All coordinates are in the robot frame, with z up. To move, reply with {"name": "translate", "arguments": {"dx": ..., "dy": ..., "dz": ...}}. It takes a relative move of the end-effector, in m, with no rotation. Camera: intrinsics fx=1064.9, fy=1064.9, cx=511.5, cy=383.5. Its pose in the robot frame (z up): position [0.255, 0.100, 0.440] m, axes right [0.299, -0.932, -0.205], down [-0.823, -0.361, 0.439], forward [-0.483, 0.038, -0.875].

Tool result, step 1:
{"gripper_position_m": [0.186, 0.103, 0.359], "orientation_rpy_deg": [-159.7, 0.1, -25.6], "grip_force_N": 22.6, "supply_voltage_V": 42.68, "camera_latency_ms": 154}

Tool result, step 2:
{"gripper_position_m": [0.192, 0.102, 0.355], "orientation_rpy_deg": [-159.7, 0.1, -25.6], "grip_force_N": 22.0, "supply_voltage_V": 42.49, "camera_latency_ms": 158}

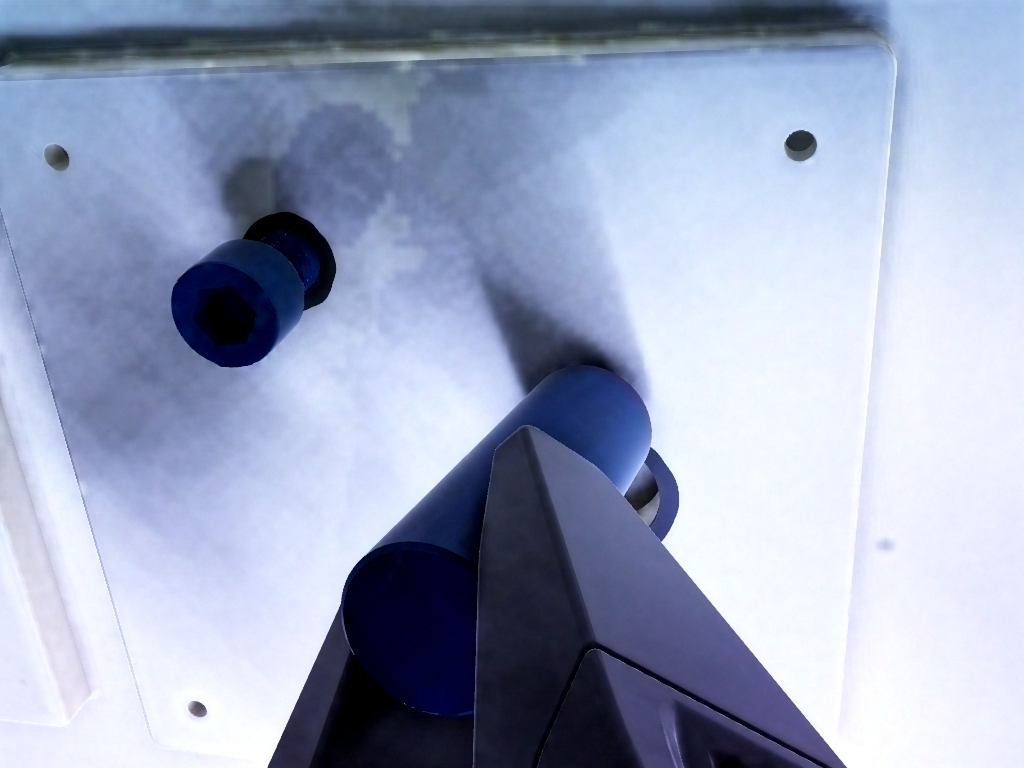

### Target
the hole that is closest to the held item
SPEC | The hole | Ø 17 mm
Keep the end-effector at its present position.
{"name": "translate", "arguments": {"dx": 0.000, "dy": 0.000, "dz": 0.000}}
